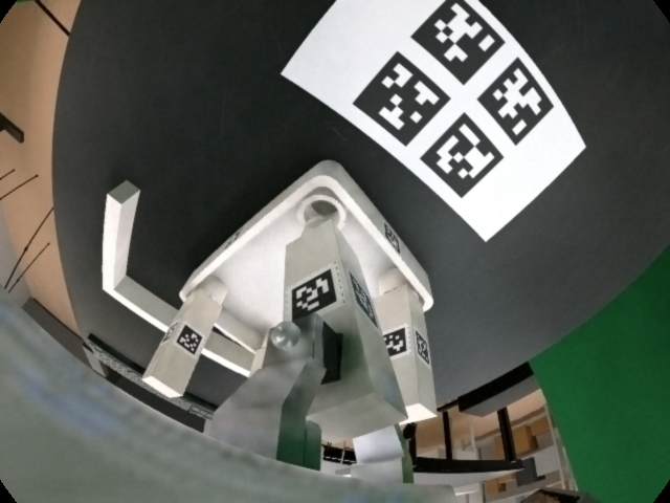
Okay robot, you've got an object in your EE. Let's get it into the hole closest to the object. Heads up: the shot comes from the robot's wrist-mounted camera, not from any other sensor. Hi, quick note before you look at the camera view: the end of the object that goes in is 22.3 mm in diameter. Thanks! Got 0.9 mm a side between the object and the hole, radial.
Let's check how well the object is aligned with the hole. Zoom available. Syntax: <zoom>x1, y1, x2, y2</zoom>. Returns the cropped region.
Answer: <zoom>220, 140, 400, 320</zoom>
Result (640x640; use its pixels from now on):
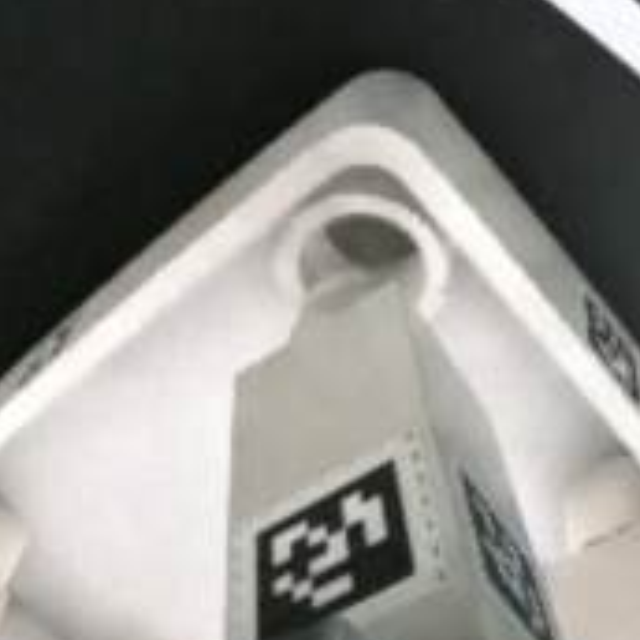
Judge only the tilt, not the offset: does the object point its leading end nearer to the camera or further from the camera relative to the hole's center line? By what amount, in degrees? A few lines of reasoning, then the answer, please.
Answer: Leading end at x=352, y=318
50 mm back along its center line: x=378, y=489
If it were straight, that would be at x=302, y=506
The difference has a component of 30.0 px nearer to the camera
At about 5.17 px/mm, that's 30.0 / 5.17 = 5.8 mm
Its tail end leans asin(5.8 / 50) = 7° that way, so its leading end points further from the camera
Answer: 7 degrees further
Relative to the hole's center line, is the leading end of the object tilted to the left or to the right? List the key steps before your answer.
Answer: Leading end at x=352, y=318
50 mm back along its center line: x=378, y=489
If it were straight, that would be at x=302, y=506
The difference has a component of 68.3 px to the right
At about 7.09 px/mm, that's 68.3 / 7.09 = 9.6 mm
Its tail end leans asin(9.6 / 50) = 11° that way, so its leading end points to the left
Answer: left
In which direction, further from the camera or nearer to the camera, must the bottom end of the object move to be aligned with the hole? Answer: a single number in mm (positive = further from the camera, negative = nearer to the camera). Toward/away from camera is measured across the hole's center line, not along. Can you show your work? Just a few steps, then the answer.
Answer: Leading end at x=352, y=318, hole at x=362, y=272
Gap along the axis ≈ 10.7 mm
Pushed straight in, it lands at x=360, y=288
Its miss has a component of 15.8 px further from the camera
Scale that way ≈ 4.53 px/mm
Offset = 15.8 / 4.53 = 3.5 mm
Answer: -3.5
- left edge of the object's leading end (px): x=298, y=308
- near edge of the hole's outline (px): x=377, y=216
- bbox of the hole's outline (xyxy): [299, 214, 426, 326]
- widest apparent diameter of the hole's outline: 128 px
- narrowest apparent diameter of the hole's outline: 110 px
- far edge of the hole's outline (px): x=348, y=324
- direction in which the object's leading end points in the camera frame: [-0.12, -0.54, 0.83]
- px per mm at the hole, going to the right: 5.3
